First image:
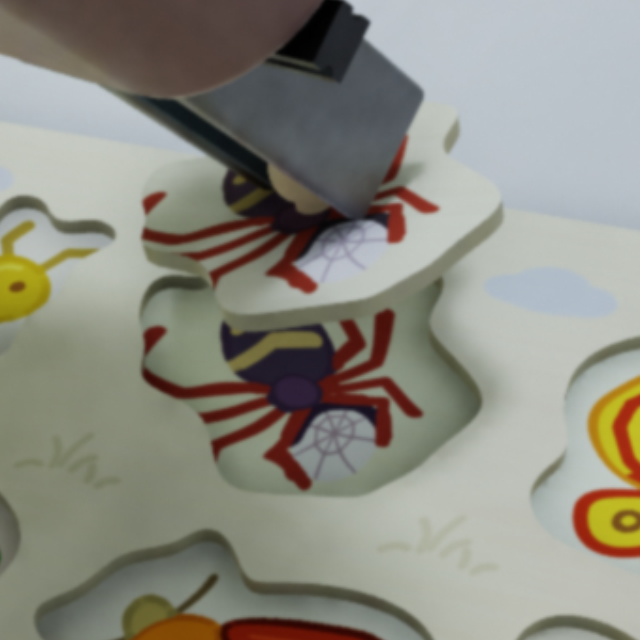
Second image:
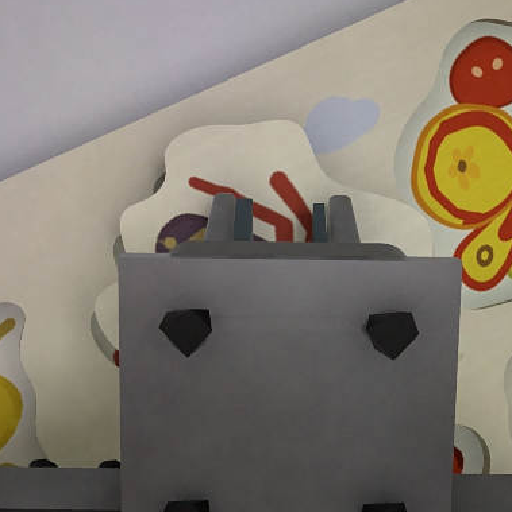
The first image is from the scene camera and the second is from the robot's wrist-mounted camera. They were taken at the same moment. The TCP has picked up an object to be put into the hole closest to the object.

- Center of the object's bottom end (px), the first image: (310, 214)
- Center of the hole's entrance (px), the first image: (303, 355)
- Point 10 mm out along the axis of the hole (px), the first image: (304, 316)
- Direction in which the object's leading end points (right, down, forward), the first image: [0.29, 0.72, 0.63]
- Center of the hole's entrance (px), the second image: (242, 301)
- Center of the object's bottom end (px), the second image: (267, 284)
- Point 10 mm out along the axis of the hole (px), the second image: (253, 302)
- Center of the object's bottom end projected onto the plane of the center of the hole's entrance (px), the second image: (231, 283)
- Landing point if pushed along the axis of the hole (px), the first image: (309, 336)

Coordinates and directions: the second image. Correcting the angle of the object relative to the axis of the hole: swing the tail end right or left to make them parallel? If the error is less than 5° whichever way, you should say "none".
Right

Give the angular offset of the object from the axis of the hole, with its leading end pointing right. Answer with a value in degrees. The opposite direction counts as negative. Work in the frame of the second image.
15.7

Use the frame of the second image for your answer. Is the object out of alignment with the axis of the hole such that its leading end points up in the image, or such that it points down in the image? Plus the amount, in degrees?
0.0°

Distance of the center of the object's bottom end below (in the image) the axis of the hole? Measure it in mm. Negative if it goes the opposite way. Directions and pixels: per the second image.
-4.1

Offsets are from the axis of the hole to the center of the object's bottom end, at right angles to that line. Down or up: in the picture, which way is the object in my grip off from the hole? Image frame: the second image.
up

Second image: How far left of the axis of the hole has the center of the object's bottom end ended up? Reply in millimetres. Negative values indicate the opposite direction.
2.4

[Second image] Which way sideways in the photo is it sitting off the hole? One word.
left

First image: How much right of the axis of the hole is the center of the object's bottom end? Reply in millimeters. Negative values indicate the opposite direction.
1.0
